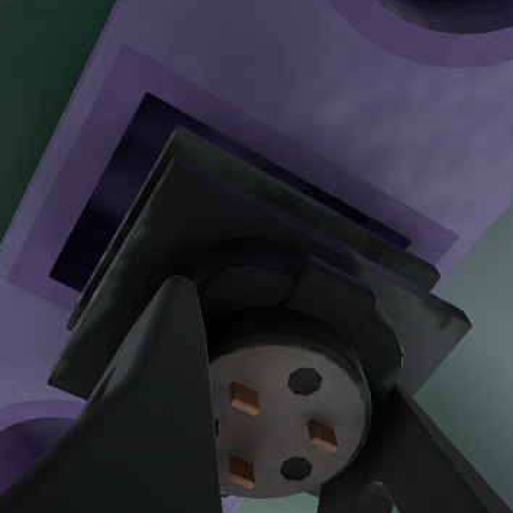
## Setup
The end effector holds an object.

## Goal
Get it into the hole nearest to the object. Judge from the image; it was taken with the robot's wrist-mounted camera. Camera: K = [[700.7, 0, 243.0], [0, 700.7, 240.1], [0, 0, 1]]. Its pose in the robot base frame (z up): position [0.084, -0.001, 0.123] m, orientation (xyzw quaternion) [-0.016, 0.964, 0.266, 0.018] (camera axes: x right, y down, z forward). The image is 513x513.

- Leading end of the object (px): (251, 291)
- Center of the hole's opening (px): (224, 259)
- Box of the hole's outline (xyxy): [47, 91, 413, 390]
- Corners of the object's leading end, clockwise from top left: (177, 123), (436, 266), (309, 426), (67, 317)
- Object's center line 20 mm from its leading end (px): (259, 357)
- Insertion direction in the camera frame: [0.04, -0.51, 0.86]
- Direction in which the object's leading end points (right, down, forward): [-0.05, -0.43, 0.90]
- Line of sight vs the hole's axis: 32.7°
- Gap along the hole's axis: 0.008 m
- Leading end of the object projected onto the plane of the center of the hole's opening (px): (252, 267)
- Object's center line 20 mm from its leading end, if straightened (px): (246, 366)

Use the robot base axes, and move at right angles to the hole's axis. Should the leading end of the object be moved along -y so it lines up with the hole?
Yes

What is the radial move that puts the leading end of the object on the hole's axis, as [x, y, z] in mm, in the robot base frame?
[5.2, -1.5, 0.0]

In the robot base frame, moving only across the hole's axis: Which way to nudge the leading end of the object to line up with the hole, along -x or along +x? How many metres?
0.005 m +x

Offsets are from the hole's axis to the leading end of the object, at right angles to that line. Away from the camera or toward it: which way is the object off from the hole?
away

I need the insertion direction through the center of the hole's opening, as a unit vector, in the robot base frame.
[0.00, 0.00, -1.00]

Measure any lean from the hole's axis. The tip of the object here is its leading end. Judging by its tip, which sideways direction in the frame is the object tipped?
Left

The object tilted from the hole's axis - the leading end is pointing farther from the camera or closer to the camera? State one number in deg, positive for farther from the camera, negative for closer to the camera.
5.6

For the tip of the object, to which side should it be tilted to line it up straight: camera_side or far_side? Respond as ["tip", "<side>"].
["tip", "camera_side"]

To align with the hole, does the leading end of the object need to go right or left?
Left
